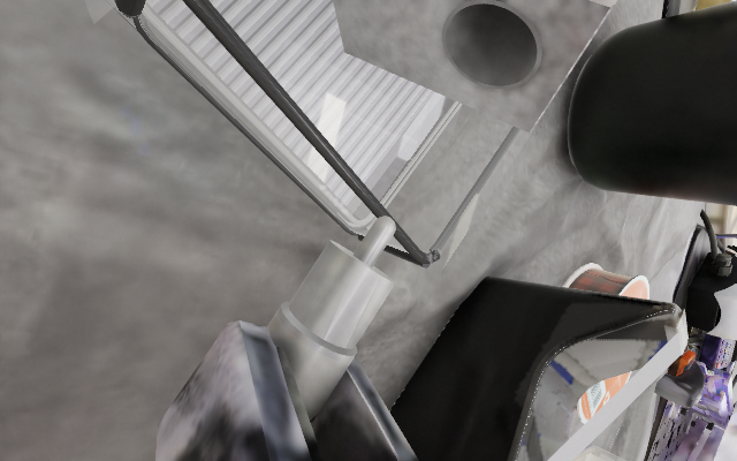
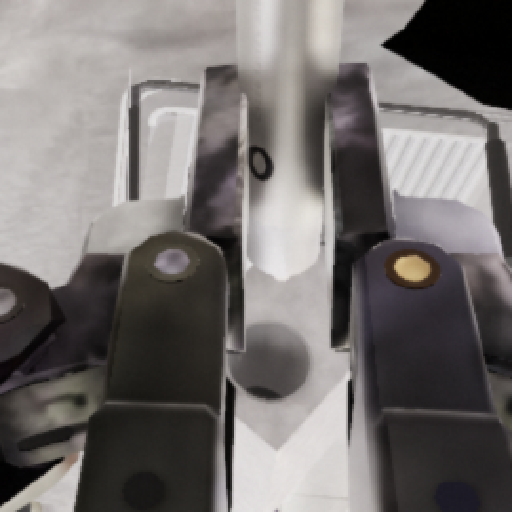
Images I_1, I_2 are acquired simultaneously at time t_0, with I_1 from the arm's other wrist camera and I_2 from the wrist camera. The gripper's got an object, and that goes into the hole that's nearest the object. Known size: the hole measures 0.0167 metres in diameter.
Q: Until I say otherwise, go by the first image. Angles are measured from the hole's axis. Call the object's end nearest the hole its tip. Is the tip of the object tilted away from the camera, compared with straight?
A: No

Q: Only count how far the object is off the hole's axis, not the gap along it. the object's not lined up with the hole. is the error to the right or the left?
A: to the right

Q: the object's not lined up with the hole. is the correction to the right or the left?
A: to the left
